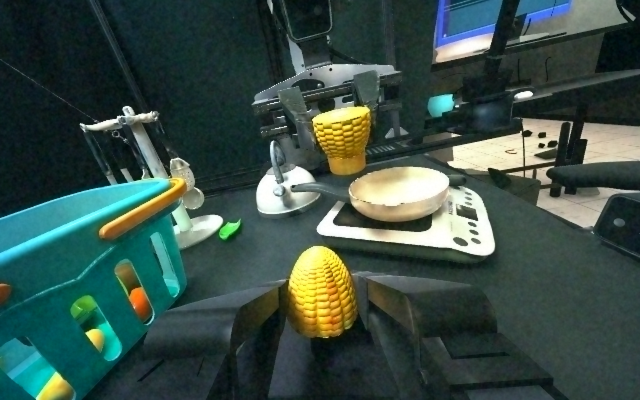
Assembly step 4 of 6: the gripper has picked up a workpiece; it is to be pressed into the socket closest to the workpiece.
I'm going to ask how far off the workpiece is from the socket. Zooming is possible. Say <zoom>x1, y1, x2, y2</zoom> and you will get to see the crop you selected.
<zoom>240, 190, 450, 400</zoom>
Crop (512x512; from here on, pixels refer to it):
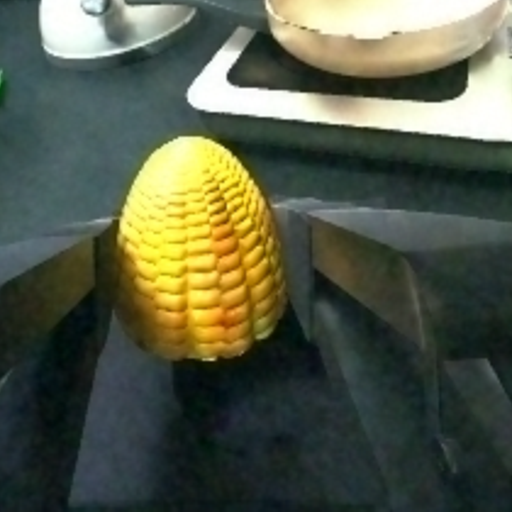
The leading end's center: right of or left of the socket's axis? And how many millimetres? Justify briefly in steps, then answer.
Leading end at x=200, y=293, socket at x=255, y=356
Gap along the axis ≈ 23.9 mm
Pushed straight in, it lands at x=219, y=361
Its miss has a component of 36.1 px left
Scale that way ≈ 4.08 px/mm
Offset = 36.1 / 4.08 = 8.8 mm
Answer: Left, 8.8 mm
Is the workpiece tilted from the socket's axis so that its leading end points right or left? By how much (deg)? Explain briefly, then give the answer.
Leading end at x=200, y=293
30 mm back along its center line: x=190, y=176
If it were straight, that would be at x=172, y=192
The difference has a component of 20.7 px right
At about 4.74 px/mm, that's 20.7 / 4.74 = 4.4 mm
Its rear end leans asin(4.4 / 30) = 8° that way, so its leading end points left
Answer: Left, 8°
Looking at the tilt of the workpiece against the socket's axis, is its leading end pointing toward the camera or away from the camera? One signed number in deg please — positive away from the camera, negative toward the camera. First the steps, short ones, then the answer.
If it were straight, the workpiece would be seen about 41° from end-on
It's seen about 50° from end-on
Its rear end leans 50 - 41 = 9° away from the camera, so its leading end points toward the camera
Answer: -9
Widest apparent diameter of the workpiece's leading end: 173 px
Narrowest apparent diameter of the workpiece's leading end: 123 px
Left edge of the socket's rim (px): x=171, y=381
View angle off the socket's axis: 35°
